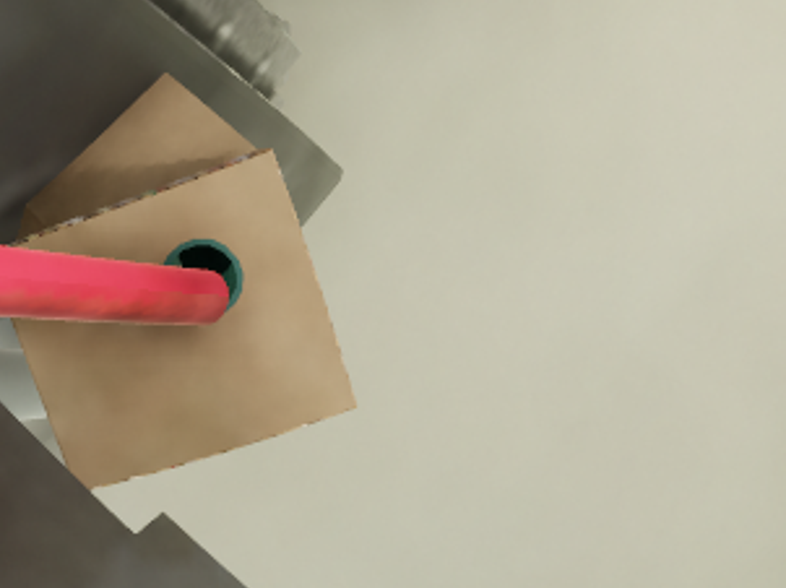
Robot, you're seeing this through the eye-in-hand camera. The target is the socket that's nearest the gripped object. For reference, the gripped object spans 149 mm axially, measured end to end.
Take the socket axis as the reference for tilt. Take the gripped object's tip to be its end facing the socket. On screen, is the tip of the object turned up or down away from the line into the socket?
down
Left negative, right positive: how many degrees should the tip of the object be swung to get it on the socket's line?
-32.7°
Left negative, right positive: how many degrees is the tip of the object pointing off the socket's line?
32.7°
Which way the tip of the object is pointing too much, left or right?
It points too much to the right.
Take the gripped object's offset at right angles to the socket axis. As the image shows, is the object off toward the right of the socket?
Yes
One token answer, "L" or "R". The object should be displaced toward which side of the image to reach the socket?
L
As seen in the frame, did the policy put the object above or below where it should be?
Below
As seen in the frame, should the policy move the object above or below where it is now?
Above
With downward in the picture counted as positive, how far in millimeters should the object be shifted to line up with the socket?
-3 mm
